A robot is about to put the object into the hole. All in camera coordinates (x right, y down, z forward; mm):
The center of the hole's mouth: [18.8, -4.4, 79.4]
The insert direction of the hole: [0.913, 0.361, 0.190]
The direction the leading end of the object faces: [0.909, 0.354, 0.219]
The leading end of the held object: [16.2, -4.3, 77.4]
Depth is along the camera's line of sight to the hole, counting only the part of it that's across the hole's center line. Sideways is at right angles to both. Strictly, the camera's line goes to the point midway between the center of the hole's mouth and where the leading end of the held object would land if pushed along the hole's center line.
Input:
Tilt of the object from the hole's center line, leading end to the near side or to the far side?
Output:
far side
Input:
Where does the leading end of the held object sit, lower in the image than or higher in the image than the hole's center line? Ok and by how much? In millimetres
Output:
lower, 0.8 mm
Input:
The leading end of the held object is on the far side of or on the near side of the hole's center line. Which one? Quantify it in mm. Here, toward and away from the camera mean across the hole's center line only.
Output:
near side, 1.6 mm
